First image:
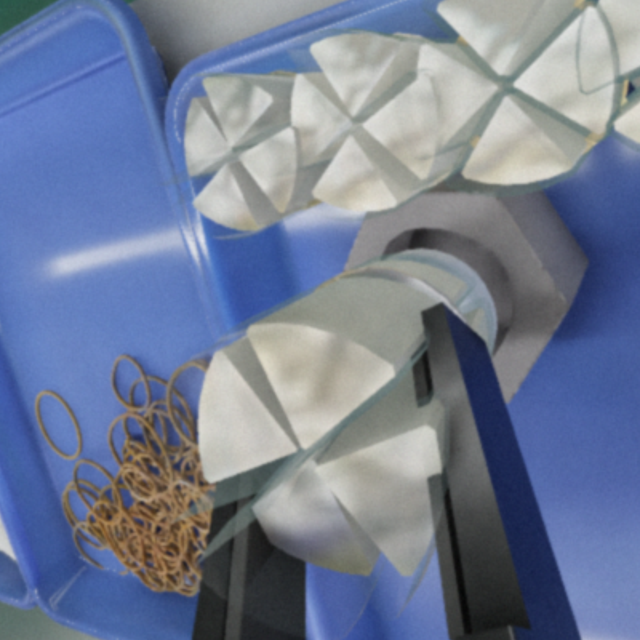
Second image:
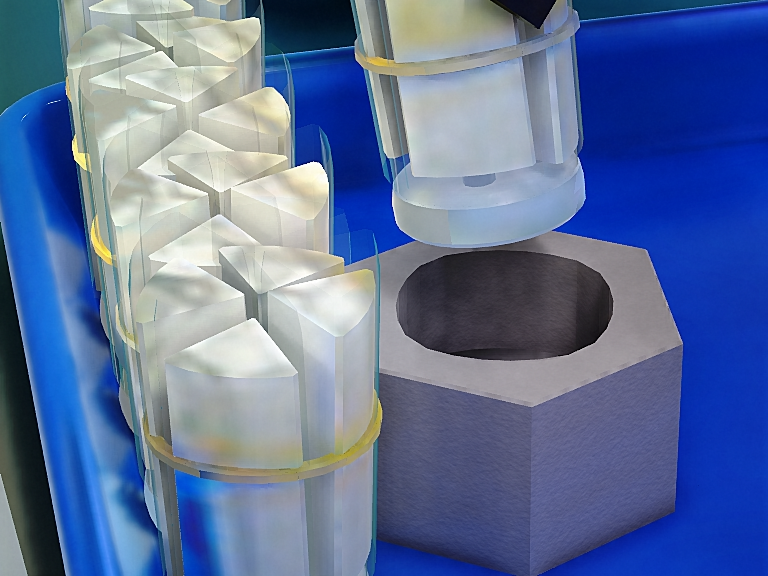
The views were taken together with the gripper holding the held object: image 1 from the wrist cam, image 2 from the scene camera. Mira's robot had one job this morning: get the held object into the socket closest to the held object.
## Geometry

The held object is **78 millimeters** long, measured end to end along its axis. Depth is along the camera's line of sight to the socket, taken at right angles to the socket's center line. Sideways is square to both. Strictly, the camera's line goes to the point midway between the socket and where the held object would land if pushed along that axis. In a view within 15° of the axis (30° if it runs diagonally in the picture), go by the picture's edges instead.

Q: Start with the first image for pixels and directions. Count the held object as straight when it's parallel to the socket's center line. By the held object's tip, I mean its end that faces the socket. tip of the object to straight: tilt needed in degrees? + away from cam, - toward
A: -10°
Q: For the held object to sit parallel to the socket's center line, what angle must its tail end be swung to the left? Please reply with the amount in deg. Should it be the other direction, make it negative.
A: 1
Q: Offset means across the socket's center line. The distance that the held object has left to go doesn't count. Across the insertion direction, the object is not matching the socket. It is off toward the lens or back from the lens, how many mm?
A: Toward the lens, 4 mm.
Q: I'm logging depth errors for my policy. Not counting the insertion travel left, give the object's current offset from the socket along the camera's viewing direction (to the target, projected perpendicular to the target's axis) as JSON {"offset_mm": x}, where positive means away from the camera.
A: {"offset_mm": -4}
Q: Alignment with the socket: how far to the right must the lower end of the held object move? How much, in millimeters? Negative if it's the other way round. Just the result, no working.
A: -1
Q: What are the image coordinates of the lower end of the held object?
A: (426, 316)
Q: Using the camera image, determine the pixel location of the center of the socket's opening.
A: (440, 298)
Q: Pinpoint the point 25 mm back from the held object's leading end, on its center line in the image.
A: (397, 350)
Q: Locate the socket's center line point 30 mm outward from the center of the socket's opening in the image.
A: (396, 342)
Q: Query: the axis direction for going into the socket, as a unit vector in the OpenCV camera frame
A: [0.46, -0.24, 0.85]
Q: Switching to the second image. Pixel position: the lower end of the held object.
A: (491, 212)
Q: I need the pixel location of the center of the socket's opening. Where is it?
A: (504, 303)
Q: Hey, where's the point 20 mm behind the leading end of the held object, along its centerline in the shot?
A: (477, 114)
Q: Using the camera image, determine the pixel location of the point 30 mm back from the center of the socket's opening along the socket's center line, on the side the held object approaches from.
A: (505, 165)
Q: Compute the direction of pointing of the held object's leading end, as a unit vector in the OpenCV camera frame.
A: [0.15, 0.91, 0.38]
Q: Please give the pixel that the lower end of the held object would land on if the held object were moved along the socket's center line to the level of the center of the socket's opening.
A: (491, 295)
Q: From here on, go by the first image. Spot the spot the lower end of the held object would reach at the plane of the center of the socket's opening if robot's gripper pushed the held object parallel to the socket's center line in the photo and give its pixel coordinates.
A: (450, 291)
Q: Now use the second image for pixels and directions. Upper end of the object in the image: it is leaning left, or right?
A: left
